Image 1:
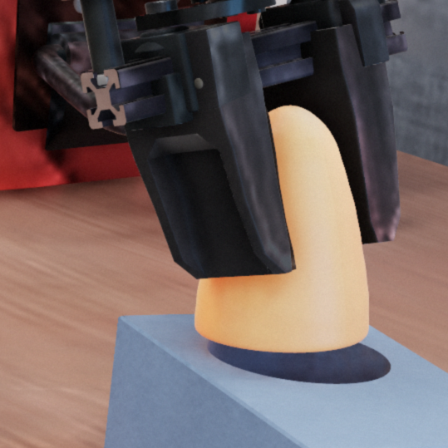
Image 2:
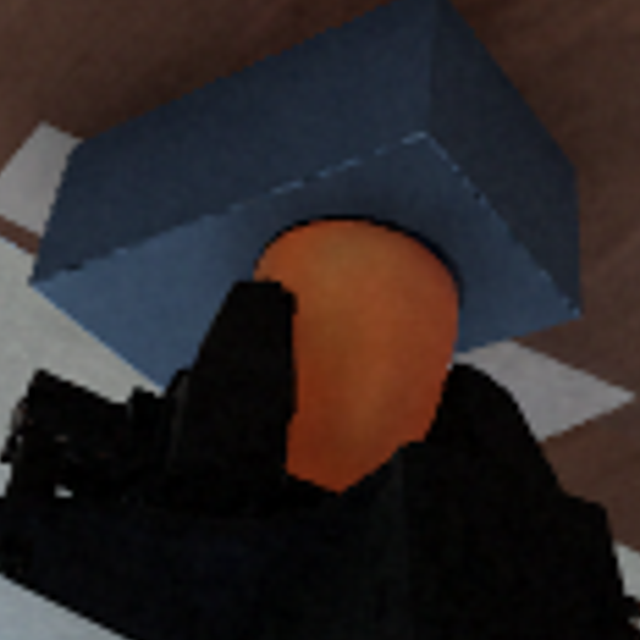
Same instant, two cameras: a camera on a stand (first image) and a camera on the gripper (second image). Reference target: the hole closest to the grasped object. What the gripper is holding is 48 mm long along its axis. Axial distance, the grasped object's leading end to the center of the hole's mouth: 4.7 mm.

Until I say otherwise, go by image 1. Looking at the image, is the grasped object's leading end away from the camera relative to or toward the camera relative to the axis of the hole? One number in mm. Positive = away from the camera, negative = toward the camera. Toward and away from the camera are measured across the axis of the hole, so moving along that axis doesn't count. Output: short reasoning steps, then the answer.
Image 1: leading end at [281, 331], hole at [299, 355]
Image 2: leading end at [354, 291], hole at [359, 284]
Let g be the gap along the axis, d the offset away from image 1's camera, and s the offset to the right in image 1
s ≈ -4.3 mm
In image 1 it looks 4.5 mm out along the axis: 0.96 g + 0.28 d = 4.5
In image 2 it looks -0.6 mm across the axis (right is positive): 0.99 d + 0.13 s = -0.6
Solving: g = 4.7 mm, d = 0.0 mm
Answer: 0.0

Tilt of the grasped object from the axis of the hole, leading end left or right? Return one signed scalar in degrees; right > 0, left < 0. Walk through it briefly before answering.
Leading end at [281, 331]
30 mm back along its center line: [286, 190]
If it were straight, that would be at [298, 191]
The difference has a component of 12.4 px left
At about 4.87 px/mm, that's 12.4 / 4.87 = 2.5 mm
Its rear end leans asin(2.5 / 30) = 5° that way, so its leading end points right
Answer: +5
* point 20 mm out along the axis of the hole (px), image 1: [310, 262]
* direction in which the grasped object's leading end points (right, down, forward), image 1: [-0.04, 0.96, 0.29]
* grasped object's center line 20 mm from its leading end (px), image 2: [343, 382]
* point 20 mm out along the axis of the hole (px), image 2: [349, 378]
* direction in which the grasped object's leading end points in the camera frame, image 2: [0.08, -0.62, 0.78]
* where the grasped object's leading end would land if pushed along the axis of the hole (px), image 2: [357, 270]
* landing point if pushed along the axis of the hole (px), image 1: [278, 352]
